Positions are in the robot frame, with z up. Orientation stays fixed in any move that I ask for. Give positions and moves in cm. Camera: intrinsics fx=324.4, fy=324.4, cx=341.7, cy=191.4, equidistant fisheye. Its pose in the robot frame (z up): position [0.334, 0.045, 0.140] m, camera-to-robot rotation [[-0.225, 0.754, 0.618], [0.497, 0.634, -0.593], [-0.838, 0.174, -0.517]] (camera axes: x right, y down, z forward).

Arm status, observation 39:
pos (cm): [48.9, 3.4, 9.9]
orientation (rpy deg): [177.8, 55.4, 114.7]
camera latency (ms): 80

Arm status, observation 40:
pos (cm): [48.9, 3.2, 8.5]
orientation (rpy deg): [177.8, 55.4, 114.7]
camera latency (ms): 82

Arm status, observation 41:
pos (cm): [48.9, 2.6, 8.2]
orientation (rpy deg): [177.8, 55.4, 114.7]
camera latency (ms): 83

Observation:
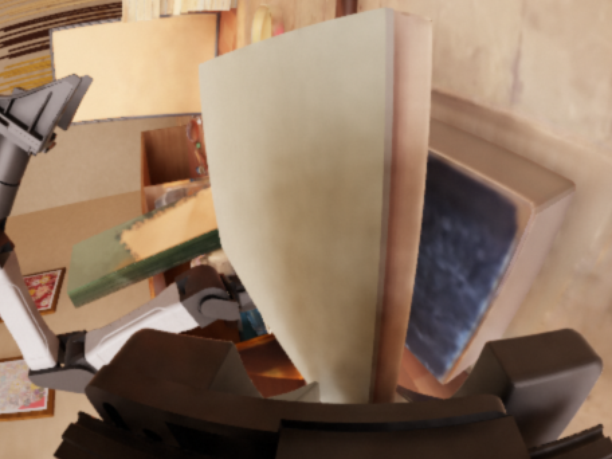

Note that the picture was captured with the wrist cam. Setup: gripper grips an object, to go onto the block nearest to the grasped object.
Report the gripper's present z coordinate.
8.2
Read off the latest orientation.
[177.8, 55.4, 114.7]
